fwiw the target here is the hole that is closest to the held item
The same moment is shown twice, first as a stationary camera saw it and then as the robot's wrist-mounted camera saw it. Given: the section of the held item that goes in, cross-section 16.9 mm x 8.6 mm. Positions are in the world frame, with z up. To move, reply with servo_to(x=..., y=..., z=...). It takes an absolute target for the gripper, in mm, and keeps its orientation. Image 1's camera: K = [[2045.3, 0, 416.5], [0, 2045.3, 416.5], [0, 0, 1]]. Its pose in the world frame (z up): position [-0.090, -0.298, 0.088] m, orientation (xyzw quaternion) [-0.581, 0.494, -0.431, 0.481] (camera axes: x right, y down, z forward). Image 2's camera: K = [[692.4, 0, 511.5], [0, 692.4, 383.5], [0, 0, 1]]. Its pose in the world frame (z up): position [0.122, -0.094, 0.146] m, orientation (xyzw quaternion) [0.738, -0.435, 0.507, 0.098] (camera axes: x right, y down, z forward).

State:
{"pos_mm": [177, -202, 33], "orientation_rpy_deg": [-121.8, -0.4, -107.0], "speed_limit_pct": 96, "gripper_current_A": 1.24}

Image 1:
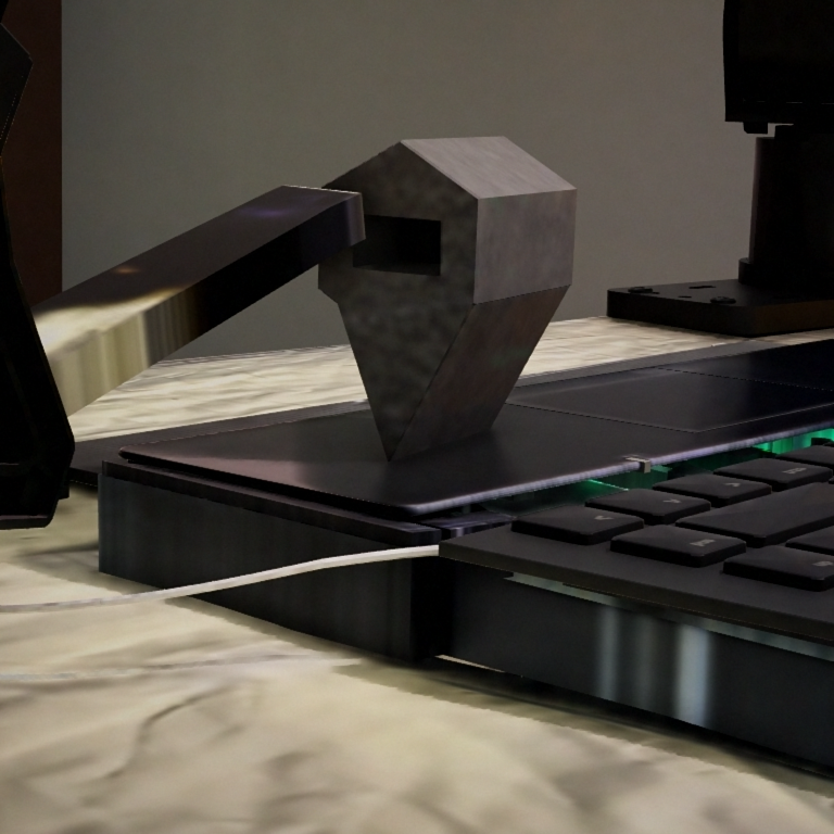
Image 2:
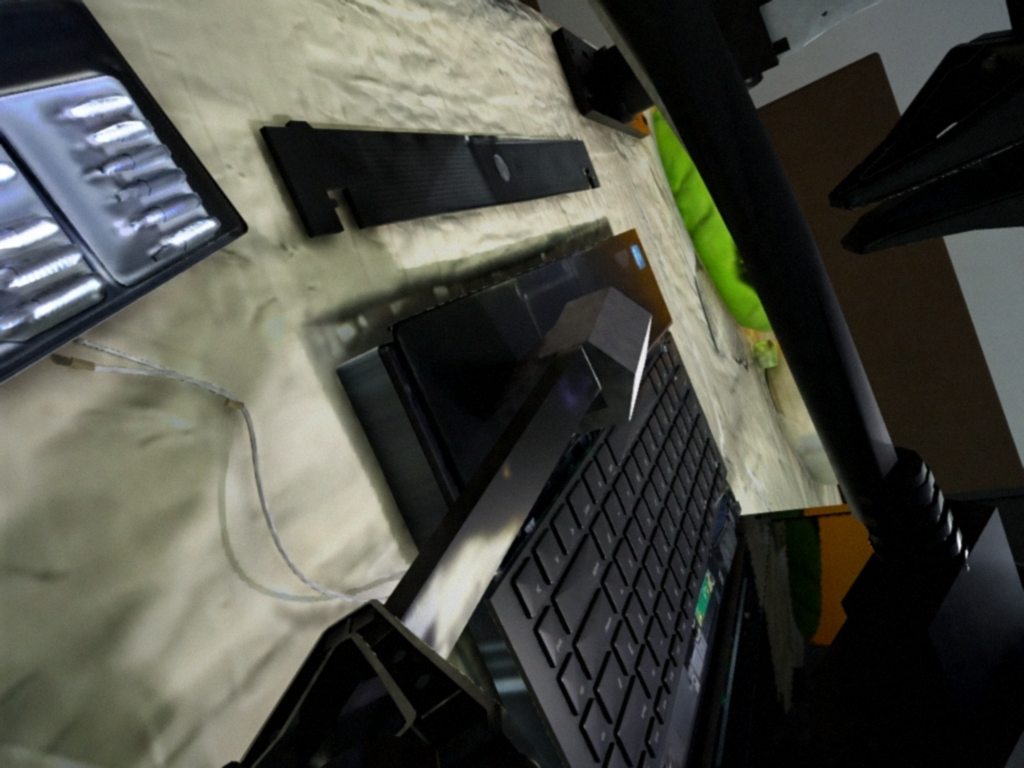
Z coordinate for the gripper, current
33
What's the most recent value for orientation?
[-121.8, -0.4, -107.0]
